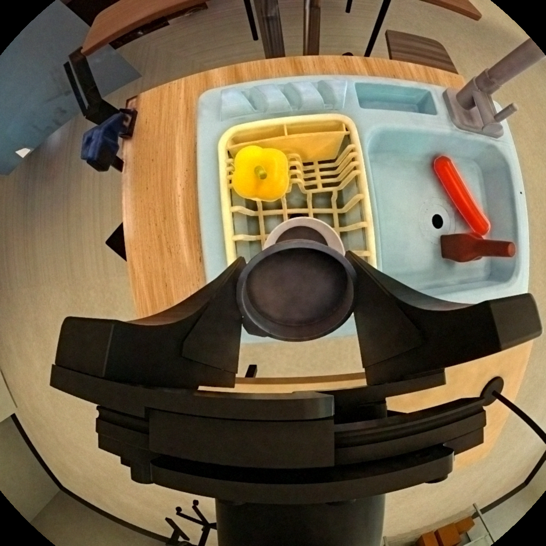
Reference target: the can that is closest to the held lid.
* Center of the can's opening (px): (303, 258)
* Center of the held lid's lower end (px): (297, 286)
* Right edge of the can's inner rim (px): (344, 259)
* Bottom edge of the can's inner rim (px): (303, 299)
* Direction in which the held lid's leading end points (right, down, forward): [0.04, -0.51, 0.86]
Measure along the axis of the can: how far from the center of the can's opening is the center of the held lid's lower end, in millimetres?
Hard to tell when looking along the axis: roughly 31 to 49 mm. A side view would settle it.
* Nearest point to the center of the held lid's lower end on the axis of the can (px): (306, 263)
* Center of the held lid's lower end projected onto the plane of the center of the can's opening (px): (296, 276)
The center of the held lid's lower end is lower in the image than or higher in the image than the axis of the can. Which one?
Lower
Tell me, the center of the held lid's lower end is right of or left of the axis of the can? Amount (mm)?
Left, 5 mm
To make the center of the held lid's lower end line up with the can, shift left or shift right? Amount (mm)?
Right, 5 mm
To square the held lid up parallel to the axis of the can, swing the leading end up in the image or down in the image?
Down
